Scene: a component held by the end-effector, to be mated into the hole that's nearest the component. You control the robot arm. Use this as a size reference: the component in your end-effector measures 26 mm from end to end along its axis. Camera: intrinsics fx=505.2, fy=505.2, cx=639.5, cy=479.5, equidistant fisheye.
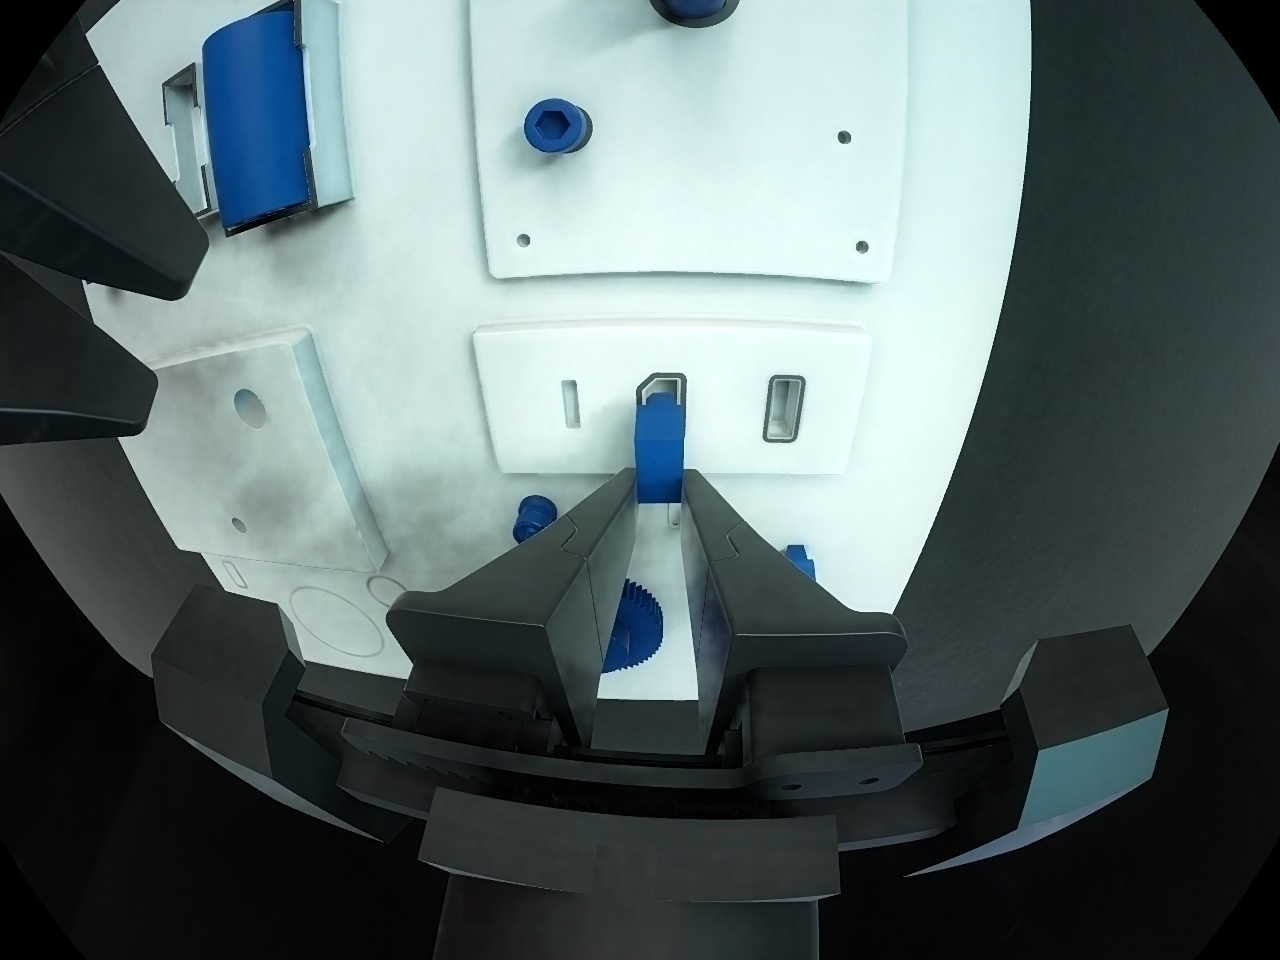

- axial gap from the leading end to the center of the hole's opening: 1.8 mm
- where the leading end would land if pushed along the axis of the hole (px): [660, 413]
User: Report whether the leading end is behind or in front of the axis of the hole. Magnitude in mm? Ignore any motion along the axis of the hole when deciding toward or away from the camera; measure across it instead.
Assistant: behind, 1.8 mm
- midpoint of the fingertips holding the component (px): [665, 478]
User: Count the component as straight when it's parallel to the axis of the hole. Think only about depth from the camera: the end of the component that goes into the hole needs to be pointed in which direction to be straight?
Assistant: Away from the camera
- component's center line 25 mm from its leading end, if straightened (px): [659, 464]
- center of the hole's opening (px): [661, 408]
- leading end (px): [660, 416]
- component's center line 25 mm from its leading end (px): [659, 470]
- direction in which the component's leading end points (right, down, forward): [0.03, -0.65, 0.76]
